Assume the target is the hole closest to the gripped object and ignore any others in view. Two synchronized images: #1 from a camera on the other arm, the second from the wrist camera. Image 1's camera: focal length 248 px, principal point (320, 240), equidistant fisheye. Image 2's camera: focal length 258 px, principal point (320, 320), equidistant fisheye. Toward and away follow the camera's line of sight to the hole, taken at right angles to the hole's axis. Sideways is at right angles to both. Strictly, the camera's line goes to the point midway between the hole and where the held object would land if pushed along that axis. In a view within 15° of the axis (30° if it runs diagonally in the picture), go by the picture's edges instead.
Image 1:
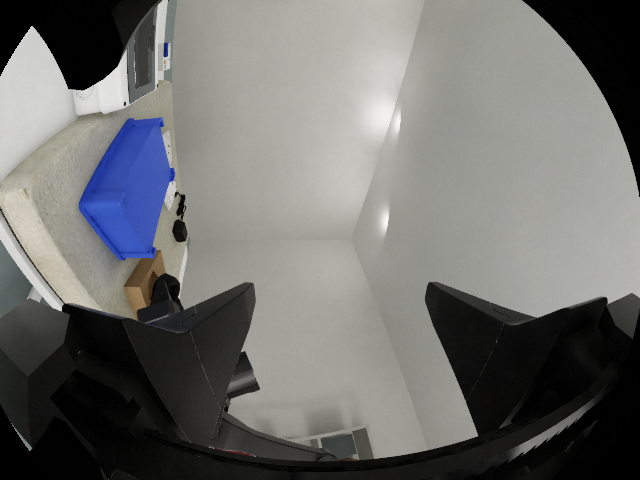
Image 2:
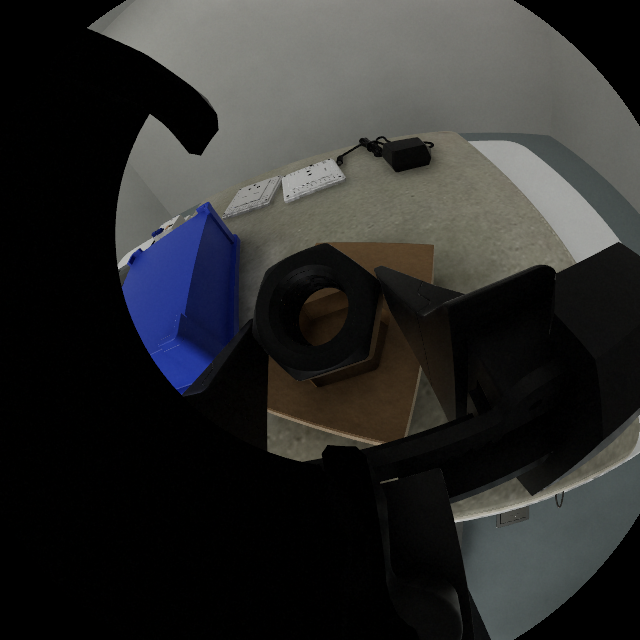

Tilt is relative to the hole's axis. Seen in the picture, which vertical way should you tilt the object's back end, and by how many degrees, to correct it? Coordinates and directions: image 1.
Up, 19.9°
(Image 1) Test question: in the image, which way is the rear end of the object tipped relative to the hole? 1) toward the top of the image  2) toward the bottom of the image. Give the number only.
2
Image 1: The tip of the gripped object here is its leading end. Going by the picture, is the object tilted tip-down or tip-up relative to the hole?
tip-up
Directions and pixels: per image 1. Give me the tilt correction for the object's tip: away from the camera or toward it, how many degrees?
Toward the camera, 13.0°
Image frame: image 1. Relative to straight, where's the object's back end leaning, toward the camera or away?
It's leaning toward the camera.
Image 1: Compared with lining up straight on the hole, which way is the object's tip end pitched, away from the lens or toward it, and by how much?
Away from the lens, 13.0°
